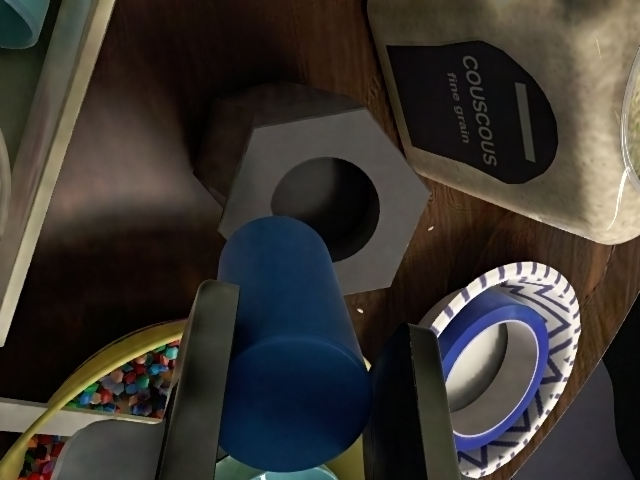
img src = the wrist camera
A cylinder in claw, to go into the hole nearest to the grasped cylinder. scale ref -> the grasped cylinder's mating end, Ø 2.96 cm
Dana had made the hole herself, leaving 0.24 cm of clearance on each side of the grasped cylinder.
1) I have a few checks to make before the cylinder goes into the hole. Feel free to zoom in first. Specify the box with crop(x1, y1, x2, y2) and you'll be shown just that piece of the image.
crop(60, 120, 420, 480)
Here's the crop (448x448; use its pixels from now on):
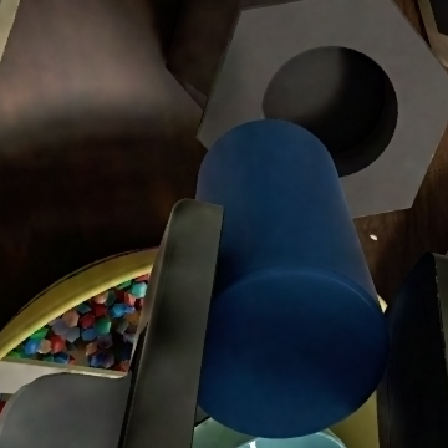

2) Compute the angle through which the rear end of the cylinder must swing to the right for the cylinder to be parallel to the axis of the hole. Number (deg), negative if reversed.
-1.1

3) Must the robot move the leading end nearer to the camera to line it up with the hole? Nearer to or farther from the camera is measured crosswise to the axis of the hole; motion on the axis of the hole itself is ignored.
yes

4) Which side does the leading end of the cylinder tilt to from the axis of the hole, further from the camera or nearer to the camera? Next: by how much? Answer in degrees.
3.5 degrees nearer
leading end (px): (267, 183)
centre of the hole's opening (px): (330, 114)
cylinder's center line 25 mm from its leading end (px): (273, 239)
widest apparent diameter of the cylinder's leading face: 139 px
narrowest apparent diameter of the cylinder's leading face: 125 px
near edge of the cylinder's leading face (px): (255, 118)
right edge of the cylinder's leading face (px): (335, 170)
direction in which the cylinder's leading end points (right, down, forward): [-0.11, -0.37, 0.92]
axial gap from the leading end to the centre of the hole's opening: 29.8 mm
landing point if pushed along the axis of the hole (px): (266, 140)
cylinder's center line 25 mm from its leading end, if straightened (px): (269, 232)
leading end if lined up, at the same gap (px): (342, 151)
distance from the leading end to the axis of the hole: 17.4 mm
